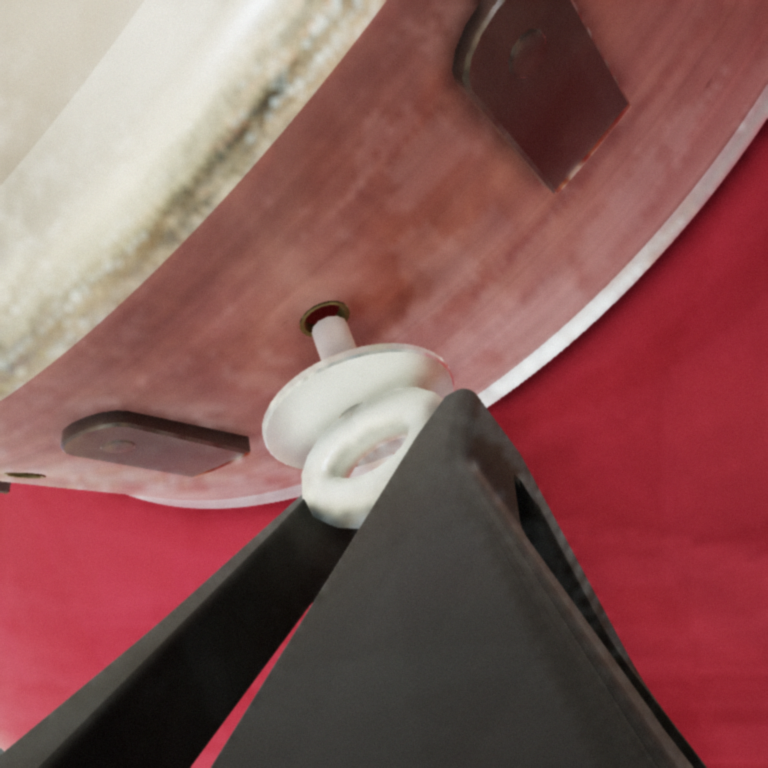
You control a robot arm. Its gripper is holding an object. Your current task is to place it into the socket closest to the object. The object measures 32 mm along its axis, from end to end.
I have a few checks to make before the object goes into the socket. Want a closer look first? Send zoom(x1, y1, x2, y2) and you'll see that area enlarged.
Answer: zoom(210, 250, 460, 500)
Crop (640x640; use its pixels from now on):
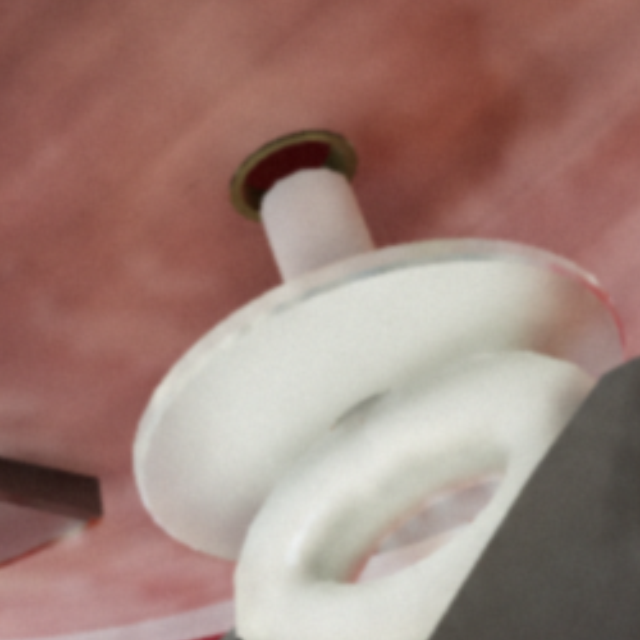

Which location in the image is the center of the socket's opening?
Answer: (294, 180)

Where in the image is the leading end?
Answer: (306, 201)

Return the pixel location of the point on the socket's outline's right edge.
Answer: (344, 159)

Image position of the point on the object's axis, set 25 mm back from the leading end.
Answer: (437, 557)

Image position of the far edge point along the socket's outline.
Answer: (307, 208)

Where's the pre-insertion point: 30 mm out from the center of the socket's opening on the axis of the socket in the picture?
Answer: (486, 624)

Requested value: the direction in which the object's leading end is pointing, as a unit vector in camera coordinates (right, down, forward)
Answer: [-0.31, -0.77, 0.56]

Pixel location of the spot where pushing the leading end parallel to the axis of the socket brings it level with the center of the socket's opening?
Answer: (297, 180)

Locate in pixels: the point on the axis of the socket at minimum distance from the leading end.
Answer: (304, 201)

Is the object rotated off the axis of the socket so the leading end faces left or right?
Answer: right

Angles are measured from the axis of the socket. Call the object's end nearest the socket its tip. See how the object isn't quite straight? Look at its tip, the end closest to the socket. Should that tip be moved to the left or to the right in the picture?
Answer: Left

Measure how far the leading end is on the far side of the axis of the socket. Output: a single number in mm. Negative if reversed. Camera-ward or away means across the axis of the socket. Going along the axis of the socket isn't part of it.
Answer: 0

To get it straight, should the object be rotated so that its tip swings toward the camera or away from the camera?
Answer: Toward the camera

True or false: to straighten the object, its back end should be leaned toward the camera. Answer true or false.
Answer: false
